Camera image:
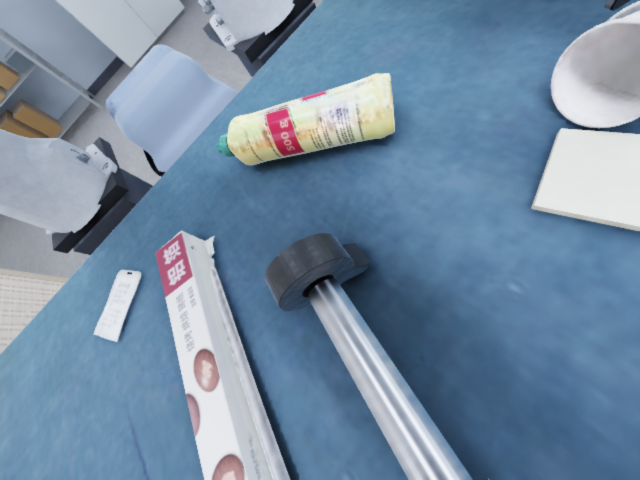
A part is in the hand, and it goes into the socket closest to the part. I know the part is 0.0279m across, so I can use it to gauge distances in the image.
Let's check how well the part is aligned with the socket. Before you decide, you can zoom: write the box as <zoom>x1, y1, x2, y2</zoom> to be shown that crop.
<zoom>240, 240, 420, 420</zoom>
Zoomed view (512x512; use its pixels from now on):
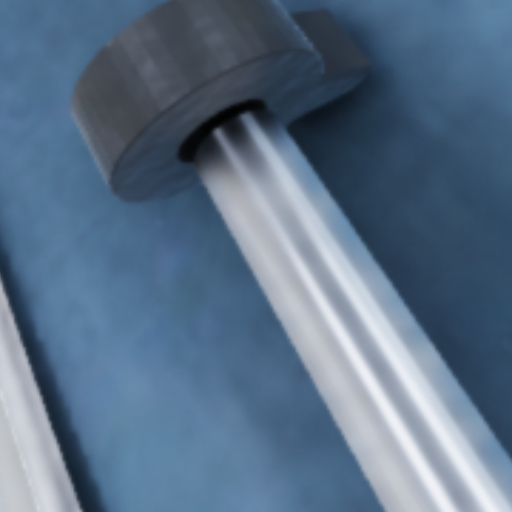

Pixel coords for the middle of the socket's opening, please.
[222, 131]

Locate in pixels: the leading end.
[236, 141]

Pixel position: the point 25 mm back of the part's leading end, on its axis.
[280, 212]

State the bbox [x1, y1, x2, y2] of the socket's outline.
[177, 99, 266, 163]

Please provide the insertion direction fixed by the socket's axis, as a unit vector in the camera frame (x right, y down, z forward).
[-0.51, -0.72, 0.48]

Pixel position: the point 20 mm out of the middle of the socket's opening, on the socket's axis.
[259, 189]

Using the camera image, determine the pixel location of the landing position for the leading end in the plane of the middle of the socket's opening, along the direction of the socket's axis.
[229, 131]

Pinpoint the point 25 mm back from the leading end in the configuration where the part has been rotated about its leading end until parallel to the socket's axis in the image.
[282, 215]

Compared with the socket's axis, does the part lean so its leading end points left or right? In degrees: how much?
1° right

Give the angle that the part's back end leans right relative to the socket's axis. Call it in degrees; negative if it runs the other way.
-1

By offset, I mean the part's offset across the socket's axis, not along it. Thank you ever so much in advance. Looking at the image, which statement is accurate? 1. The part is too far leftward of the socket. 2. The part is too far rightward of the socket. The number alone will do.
2

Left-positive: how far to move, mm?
2 mm

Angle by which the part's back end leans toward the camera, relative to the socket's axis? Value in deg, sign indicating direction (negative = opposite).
8

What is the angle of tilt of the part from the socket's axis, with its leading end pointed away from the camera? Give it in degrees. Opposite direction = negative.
8

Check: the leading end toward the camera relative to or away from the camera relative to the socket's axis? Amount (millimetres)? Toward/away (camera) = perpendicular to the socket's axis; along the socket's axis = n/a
Unclear from this view: somewhere between 4 mm toward and 7 mm away. I'd look again from closer, or from another side.
